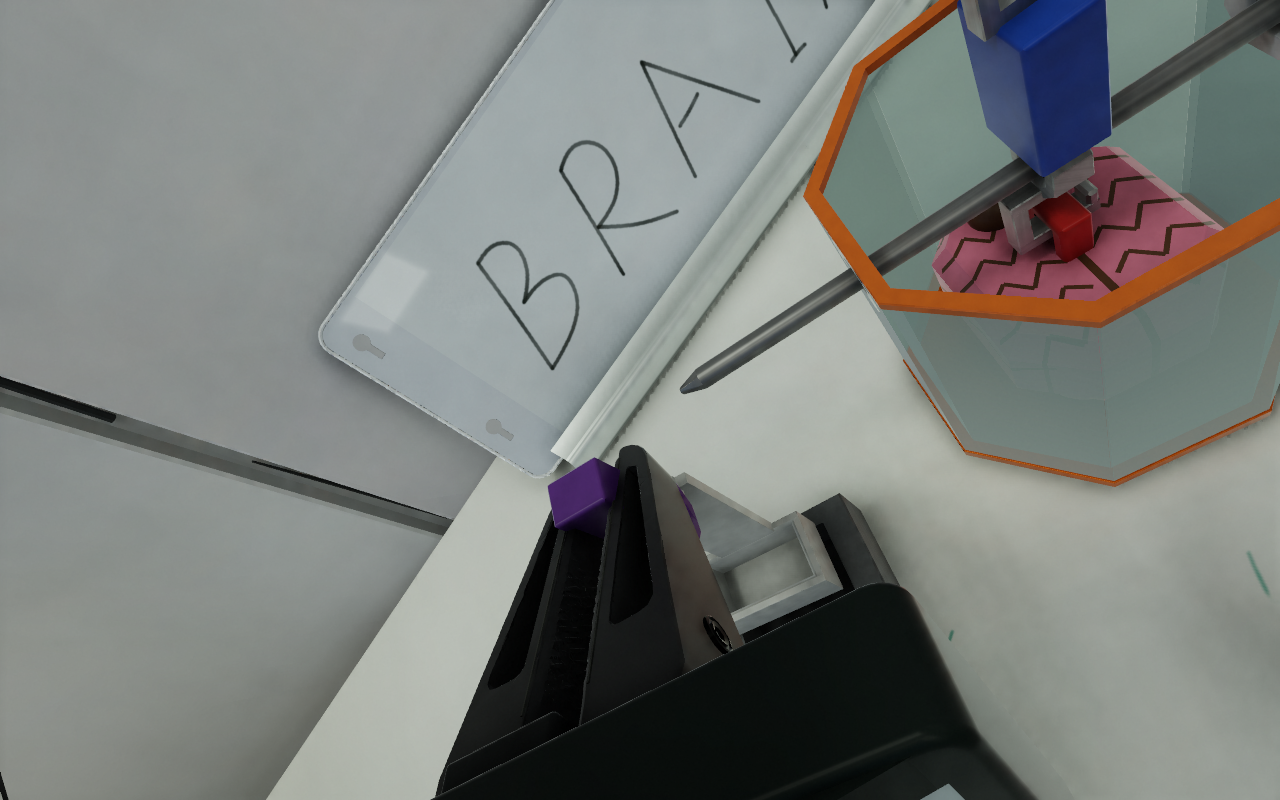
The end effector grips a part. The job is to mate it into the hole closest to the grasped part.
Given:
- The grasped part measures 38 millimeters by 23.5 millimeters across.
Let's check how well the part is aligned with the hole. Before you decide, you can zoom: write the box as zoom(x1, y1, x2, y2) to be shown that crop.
zoom(470, 340, 910, 780)
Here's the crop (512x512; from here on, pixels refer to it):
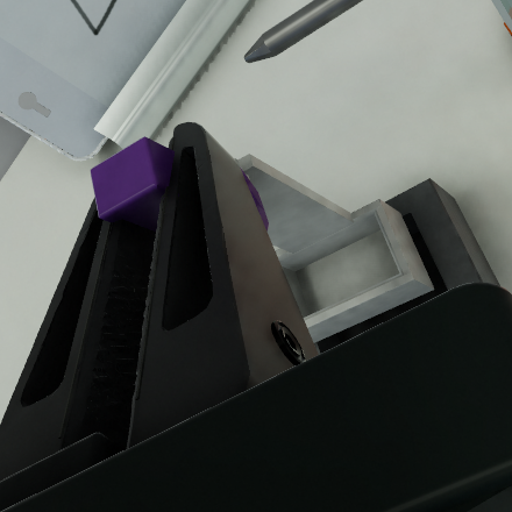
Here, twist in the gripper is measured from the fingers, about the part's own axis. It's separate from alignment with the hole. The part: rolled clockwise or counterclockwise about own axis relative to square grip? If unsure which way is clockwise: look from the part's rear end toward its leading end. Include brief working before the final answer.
Across its leading end, its midline runs from [342, 240] to [372, 317]
Square in the fingers, that would run from [340, 241] to [373, 316]
So it's rolled about 2° clockwise
Final answer: clockwise
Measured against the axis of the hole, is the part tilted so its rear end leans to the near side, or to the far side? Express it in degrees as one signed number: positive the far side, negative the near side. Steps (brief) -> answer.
If it were straight, the part would be seen about 25° from end-on
It's seen about 24° from end-on
Its rear end leans 25 - 24 = 1° to the near side, so its leading end points to the far side
Final answer: -1
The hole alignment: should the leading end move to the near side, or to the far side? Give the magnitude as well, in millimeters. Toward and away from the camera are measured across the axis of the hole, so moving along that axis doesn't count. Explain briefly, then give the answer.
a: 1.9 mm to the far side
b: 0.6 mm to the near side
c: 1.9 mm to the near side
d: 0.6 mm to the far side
Leading end at [356, 277], hole at [366, 283]
Gap along the axis ≈ 2.8 mm
Pushed straight in, it lands at [360, 279]
Its miss has a component of 6.3 px to the far side
Scale that way ≈ 3.36 px/mm
Offset = 6.3 / 3.36 = 1.9 mm
Final answer: c
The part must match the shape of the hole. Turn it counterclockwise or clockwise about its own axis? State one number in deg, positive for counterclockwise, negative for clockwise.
1
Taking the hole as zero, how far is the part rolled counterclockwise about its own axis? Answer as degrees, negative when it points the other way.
-1
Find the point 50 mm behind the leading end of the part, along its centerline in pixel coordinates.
[271, 241]
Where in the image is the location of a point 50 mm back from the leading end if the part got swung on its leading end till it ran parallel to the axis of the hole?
[269, 239]
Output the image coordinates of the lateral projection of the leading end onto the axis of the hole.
[362, 281]
